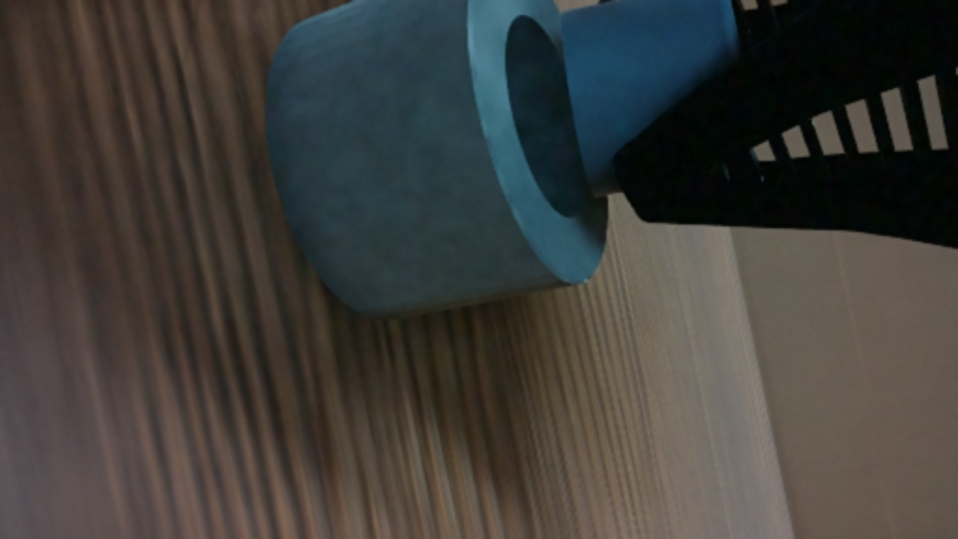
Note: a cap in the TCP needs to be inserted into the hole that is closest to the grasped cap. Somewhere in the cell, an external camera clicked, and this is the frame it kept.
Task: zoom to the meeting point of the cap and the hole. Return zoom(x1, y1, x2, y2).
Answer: zoom(420, 0, 830, 410)
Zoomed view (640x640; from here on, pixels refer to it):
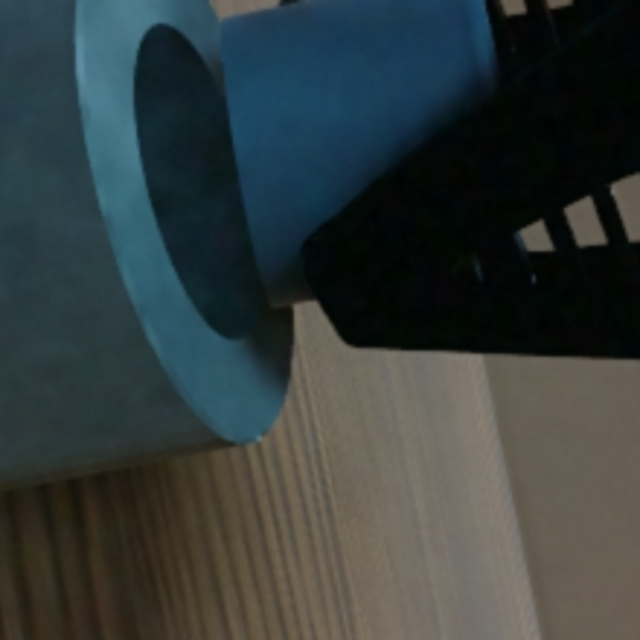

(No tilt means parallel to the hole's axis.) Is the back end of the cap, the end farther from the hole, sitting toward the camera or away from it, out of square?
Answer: Away from it

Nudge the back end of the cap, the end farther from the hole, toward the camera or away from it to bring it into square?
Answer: Toward the camera

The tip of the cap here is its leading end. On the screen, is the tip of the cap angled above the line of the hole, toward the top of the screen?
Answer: Yes

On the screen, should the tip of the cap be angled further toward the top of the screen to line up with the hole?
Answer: No

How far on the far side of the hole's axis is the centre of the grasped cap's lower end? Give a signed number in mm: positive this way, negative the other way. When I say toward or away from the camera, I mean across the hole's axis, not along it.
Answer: -2
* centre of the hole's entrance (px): (203, 183)
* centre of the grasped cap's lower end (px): (250, 164)
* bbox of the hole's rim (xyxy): [133, 24, 261, 340]
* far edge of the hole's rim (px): (248, 170)
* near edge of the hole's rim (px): (149, 198)
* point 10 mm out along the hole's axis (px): (286, 159)
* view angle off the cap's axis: 85 deg
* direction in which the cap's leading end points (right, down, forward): [-0.96, 0.15, 0.22]
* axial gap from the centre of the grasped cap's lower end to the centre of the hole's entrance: 6 mm
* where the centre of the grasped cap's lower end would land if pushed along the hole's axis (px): (198, 179)
